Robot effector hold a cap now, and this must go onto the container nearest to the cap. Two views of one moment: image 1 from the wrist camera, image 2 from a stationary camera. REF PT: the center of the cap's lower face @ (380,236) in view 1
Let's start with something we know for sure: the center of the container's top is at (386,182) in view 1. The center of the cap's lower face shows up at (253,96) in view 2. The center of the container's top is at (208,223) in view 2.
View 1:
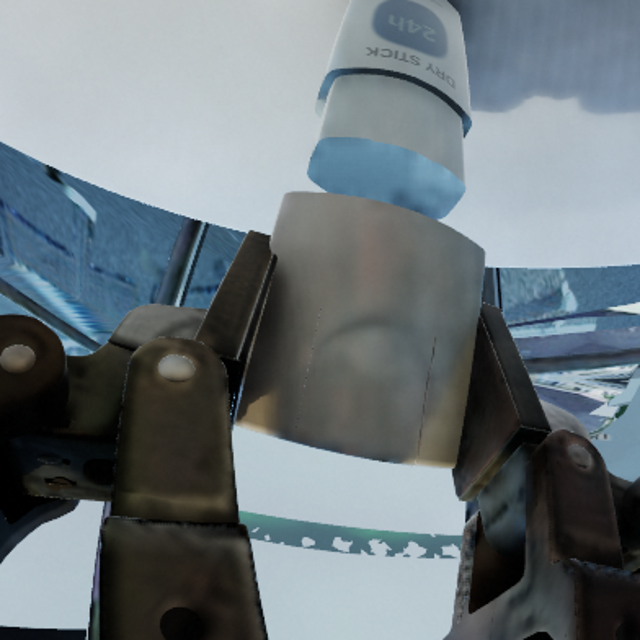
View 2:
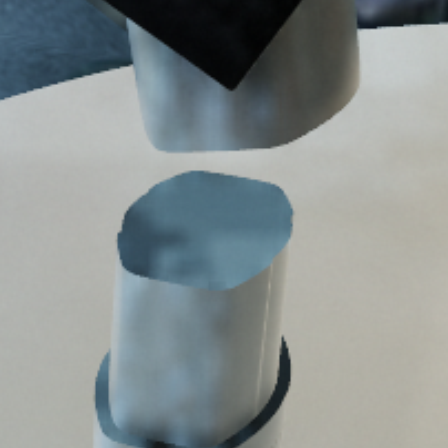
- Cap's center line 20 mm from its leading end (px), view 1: (362,325)
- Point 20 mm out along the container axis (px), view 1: (378,246)
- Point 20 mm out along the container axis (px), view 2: (218,99)
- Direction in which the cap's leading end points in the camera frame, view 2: [0.14, 0.91, 0.40]
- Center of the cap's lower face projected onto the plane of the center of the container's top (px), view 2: (240,224)
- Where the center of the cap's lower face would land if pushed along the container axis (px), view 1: (387,168)
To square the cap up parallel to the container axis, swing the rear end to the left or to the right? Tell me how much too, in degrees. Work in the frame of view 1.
5° right
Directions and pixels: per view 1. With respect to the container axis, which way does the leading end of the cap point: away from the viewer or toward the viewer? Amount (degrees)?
11° toward
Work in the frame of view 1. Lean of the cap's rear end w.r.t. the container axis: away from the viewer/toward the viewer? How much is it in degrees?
11° away
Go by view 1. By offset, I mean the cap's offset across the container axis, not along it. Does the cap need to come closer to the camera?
No.
